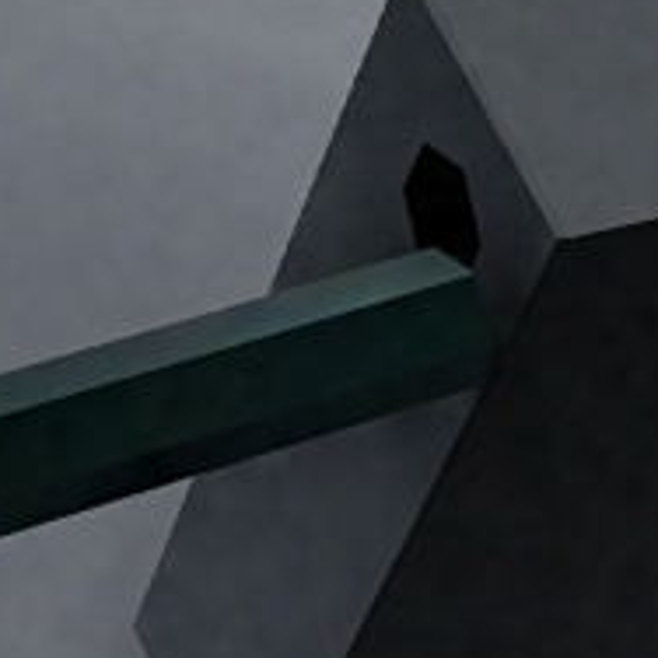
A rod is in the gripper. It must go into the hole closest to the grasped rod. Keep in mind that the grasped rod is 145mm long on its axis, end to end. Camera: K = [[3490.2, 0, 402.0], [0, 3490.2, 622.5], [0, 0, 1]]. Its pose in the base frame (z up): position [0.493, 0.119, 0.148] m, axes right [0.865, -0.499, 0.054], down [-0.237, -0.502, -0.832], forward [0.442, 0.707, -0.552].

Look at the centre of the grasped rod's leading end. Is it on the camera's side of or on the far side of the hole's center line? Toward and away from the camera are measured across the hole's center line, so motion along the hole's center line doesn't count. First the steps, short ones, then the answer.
Leading end at (455, 317), hole at (441, 216)
Gap along the axis ≈ 2.9 mm
Pushed straight in, it lands at (501, 306)
Its miss has a component of 39.0 px towards the camera
Scale that way ≈ 8.67 px/mm
Offset = 39.0 / 8.67 = 4.5 mm
Final answer: Camera's side
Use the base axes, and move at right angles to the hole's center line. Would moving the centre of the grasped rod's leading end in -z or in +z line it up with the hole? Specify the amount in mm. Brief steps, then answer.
Move down in the image ≈ -5.6 mm, along [0.00, -0.53, -0.85]
Move away from the camera ≈ 4.5 mm, along [0.00, 0.85, -0.53]
z: -5.6 × -0.85 + 4.5 × -0.53 = 2.4 mm
Final answer: 2.4 mm +z
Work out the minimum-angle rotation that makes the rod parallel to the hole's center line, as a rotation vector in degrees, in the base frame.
[0, 3, -2]
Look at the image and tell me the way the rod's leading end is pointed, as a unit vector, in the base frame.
[1.00, 0.03, 0.05]
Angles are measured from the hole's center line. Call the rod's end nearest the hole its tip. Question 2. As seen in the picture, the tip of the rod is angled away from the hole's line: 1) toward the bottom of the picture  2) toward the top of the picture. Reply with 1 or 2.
2
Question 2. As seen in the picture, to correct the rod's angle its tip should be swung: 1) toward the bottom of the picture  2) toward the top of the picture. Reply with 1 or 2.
1
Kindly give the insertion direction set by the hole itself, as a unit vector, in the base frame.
[1.00, 0.00, 0.00]
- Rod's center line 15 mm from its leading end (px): (215, 390)
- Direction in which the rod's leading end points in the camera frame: [0.85, -0.30, 0.44]
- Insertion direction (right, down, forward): [0.86, -0.24, 0.44]
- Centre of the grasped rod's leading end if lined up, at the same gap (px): (396, 226)
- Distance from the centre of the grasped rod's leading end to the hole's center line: 7.1 mm
